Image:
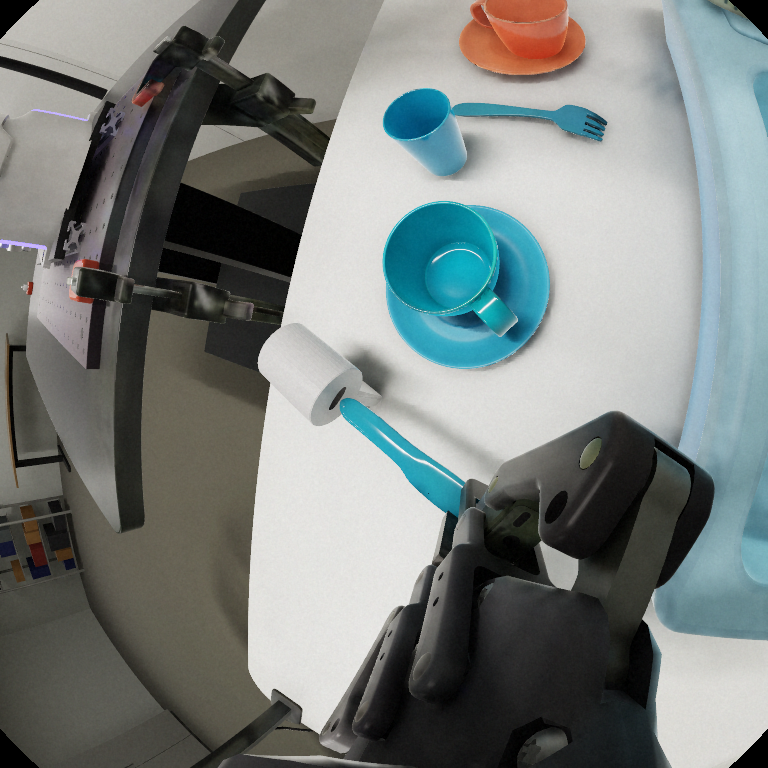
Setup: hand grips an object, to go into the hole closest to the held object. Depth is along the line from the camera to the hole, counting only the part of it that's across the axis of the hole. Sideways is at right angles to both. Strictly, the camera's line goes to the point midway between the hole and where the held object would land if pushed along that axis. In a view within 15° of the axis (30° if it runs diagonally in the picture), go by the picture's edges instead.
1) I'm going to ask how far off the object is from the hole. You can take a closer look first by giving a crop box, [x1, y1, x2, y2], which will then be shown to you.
[320, 360, 420, 460]
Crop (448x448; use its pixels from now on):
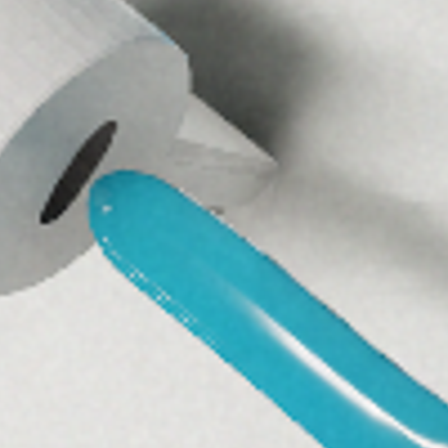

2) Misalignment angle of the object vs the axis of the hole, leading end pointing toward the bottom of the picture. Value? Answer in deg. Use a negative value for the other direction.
1

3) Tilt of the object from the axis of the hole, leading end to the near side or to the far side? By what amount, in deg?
far side, 7°

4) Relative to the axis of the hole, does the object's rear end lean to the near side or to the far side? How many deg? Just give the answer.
near side, 7°

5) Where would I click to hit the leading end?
[96, 187]

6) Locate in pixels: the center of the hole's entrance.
[78, 173]

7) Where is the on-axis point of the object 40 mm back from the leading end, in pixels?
[353, 400]

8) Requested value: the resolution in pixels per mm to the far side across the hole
3.7

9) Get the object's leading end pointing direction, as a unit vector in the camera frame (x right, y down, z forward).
[-0.71, -0.53, 0.46]

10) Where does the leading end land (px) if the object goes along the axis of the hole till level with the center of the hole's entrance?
[78, 171]
